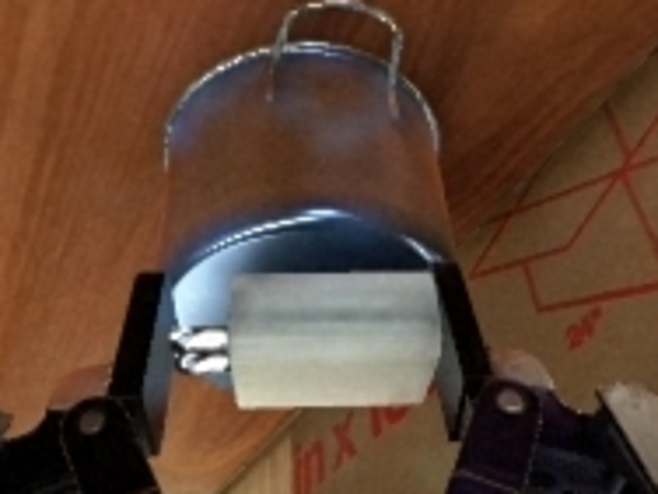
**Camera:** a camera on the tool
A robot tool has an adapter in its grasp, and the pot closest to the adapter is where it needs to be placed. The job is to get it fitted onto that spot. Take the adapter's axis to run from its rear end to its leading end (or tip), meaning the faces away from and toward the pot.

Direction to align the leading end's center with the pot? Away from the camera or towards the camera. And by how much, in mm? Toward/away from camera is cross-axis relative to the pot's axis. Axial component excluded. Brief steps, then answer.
Leading end at [329, 301], pot at [312, 327]
Gap along the axis ≈ 5.5 mm
Pushed straight on, it lands at [328, 285]
Its miss has a component of 41.4 px towards the camera
Scale that way ≈ 2.21 px/mm
Offset = 41.4 / 2.21 = 18.7 mm
Final answer: Away, 18.7 mm
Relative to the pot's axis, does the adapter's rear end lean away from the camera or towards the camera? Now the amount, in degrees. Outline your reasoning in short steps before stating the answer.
If it were straight, the adapter would be seen about 53° from end-on
It's seen about 59° from end-on
Its rear end leans 59 - 53 = 6° away from the camera, so its leading end points towards the camera
Final answer: Away, 6 degrees
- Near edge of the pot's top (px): [304, 221]
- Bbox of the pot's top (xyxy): [158, 222, 460, 402]
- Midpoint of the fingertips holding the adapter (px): [297, 277]
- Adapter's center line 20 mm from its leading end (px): [333, 372]
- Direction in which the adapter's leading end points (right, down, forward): [-0.04, -0.83, 0.55]
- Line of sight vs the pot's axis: 55 degrees
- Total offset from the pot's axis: 19.4 mm
